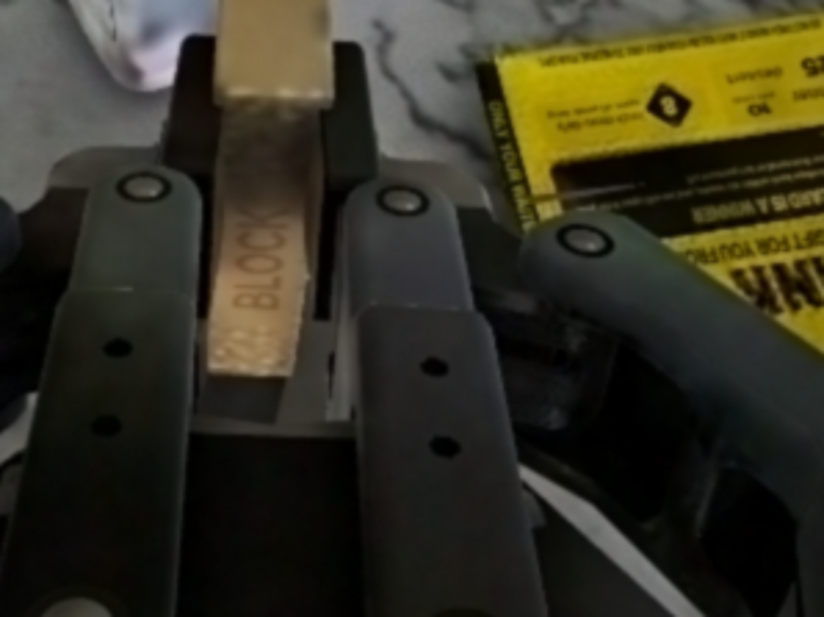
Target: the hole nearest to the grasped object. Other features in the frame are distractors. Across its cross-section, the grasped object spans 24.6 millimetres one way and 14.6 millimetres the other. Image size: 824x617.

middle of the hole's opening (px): (242, 357)
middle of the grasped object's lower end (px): (251, 313)
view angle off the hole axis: 27°
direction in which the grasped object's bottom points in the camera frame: [-0.04, 0.59, 0.81]
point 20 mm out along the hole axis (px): (245, 310)
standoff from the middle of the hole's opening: 43.9 mm
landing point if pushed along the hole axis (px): (242, 418)
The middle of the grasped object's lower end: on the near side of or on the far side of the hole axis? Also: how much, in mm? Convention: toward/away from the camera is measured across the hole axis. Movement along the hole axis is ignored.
near side, 14.0 mm
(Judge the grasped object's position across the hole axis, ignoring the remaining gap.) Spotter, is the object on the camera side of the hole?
Yes
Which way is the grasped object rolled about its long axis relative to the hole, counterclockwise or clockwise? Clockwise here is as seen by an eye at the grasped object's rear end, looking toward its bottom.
counterclockwise
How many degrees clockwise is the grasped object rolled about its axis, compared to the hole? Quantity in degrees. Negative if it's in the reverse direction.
-13
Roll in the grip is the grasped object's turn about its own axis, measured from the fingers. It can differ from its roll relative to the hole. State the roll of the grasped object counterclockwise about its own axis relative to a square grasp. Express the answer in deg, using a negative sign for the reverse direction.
1
